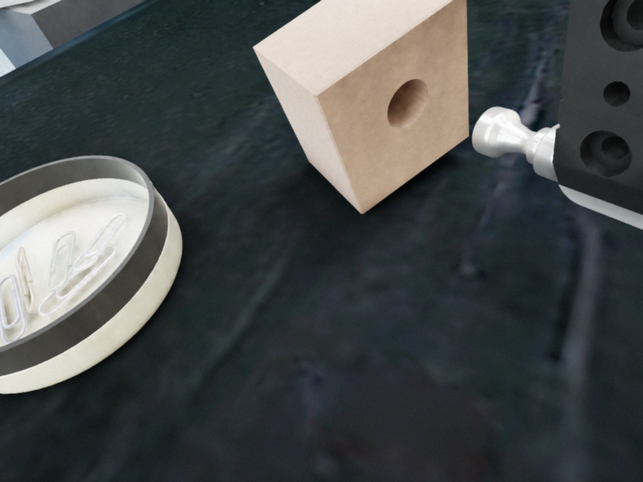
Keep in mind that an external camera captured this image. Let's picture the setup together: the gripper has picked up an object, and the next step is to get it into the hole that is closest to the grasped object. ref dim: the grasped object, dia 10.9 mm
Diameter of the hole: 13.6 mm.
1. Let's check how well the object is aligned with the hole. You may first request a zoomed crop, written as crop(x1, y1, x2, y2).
crop(360, 0, 630, 270)
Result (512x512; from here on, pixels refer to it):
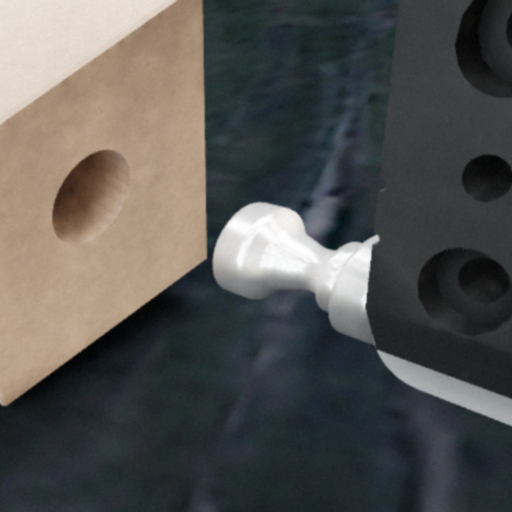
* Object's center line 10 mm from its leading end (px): x=313, y=268
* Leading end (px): x=243, y=247
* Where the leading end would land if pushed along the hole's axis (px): x=128, y=181
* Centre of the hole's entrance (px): x=91, y=199

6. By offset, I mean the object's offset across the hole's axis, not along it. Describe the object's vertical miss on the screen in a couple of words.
Too far up

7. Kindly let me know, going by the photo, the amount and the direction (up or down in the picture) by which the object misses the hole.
Up, 4 mm
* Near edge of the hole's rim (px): x=62, y=182
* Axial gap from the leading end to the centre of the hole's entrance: 21 mm

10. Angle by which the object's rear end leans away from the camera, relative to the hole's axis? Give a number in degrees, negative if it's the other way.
-8.2
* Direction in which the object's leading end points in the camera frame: [-0.47, -0.46, 0.75]

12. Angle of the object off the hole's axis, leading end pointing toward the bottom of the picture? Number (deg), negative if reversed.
9.3

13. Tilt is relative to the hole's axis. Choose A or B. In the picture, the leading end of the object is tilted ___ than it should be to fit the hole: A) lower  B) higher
A

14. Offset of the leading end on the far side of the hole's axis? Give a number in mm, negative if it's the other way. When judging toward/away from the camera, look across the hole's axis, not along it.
5

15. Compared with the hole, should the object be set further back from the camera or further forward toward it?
Further forward
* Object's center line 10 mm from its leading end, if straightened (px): x=309, y=284
